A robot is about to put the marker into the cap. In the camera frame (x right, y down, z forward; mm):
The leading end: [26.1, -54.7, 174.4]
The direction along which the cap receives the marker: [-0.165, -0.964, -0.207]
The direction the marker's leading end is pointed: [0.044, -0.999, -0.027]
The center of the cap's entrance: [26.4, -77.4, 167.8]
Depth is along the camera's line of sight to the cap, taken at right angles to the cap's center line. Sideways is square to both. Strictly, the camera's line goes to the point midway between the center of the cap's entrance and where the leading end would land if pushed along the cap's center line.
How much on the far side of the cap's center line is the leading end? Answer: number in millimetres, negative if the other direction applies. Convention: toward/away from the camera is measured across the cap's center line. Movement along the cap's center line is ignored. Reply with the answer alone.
1.0
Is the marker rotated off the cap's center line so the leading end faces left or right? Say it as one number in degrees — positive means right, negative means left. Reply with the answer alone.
10
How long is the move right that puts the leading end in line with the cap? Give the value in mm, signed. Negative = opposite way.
4.4
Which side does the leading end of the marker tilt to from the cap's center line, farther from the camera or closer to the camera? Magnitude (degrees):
farther, 13 degrees
